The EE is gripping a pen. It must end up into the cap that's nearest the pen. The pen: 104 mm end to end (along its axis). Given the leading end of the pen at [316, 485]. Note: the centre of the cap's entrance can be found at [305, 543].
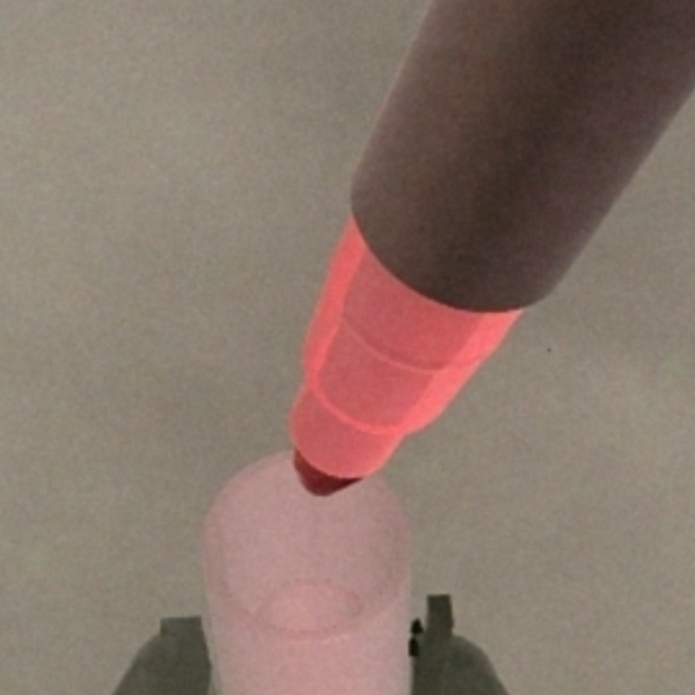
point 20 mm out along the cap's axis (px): [295, 391]
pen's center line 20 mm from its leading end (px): [425, 293]
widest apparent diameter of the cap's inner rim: 181 px
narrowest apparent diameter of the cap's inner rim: 168 px

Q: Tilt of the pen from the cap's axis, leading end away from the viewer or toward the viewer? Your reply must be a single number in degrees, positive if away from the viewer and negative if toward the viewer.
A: -5

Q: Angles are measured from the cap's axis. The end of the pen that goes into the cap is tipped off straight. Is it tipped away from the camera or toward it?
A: toward
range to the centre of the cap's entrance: 11.3 cm
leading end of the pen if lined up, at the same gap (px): [304, 518]
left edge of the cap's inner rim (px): [214, 549]

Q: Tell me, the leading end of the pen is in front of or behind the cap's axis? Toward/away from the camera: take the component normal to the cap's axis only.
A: behind

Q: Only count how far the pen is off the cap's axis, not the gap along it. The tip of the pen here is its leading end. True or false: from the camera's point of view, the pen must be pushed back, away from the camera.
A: False
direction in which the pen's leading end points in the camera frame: [-0.28, 0.55, 0.79]

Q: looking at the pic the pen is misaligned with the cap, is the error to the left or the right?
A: to the right

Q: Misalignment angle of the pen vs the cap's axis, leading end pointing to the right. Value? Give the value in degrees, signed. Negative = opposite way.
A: -17
